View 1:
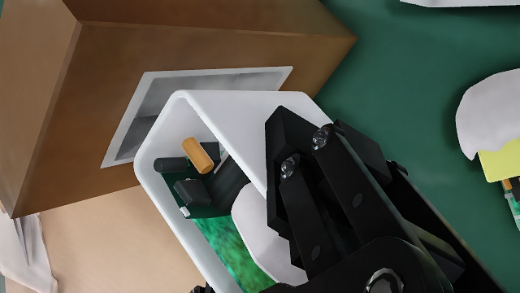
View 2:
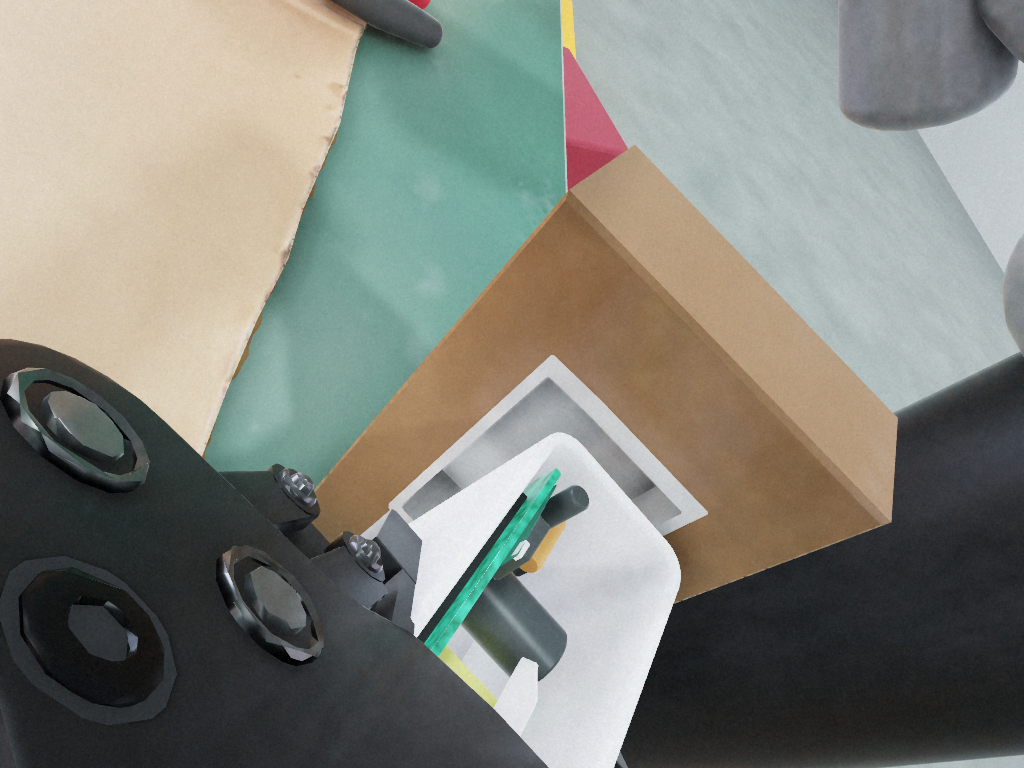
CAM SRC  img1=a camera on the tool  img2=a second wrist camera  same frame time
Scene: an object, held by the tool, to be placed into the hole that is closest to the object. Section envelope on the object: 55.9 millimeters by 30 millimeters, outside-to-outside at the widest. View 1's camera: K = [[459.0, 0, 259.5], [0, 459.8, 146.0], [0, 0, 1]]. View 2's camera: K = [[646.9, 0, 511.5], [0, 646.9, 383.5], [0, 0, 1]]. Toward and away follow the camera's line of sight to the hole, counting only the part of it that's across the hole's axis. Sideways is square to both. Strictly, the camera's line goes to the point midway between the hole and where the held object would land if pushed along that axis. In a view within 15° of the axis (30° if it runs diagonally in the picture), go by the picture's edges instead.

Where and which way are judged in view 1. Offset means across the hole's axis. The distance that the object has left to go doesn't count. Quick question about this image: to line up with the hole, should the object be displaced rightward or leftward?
It should be displaced leftward.

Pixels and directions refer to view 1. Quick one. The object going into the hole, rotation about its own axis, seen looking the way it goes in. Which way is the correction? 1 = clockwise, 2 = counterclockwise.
2

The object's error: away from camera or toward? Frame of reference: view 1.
Toward the camera.
